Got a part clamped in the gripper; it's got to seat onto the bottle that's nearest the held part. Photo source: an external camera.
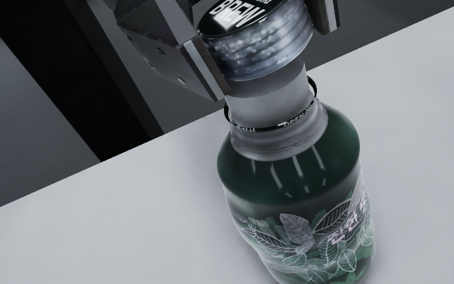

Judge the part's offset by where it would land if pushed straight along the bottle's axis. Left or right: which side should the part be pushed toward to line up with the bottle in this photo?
left
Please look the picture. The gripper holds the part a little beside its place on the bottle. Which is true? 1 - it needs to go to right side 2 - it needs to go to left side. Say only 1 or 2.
2
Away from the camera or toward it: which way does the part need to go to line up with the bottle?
away
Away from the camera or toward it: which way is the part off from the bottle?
toward
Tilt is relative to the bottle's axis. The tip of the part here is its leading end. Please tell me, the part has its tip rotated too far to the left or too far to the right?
Too far to the right.
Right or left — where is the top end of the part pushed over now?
It is pushed over to the left.
